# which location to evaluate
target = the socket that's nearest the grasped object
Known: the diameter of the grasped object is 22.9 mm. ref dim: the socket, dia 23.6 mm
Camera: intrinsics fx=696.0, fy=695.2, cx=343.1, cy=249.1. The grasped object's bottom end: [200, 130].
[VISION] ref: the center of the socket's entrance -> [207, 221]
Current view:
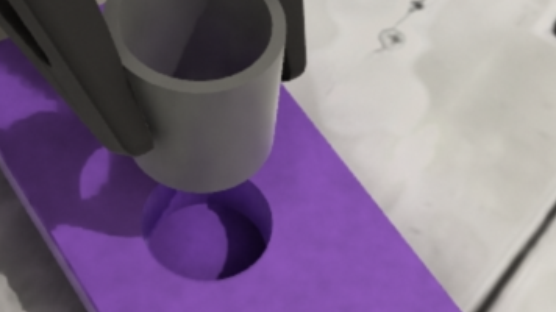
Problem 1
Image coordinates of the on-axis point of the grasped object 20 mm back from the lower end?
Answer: [197, 42]
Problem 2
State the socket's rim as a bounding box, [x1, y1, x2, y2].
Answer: [140, 166, 272, 280]
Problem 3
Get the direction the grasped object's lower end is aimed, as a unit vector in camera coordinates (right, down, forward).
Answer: [-0.16, 0.43, 0.89]
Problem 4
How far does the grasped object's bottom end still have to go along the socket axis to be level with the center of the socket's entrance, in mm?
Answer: 21.5 mm
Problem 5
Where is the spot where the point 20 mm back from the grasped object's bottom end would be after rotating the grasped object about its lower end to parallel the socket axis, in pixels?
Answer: [198, 42]
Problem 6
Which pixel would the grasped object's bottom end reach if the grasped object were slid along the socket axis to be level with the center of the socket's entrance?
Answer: [202, 197]
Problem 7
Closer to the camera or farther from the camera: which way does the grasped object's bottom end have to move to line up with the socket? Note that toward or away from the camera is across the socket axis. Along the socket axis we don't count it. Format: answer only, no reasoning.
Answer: closer
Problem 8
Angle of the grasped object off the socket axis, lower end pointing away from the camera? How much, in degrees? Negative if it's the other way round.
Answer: 0
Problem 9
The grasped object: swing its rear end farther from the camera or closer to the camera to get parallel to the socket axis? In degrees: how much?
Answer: 0 degrees
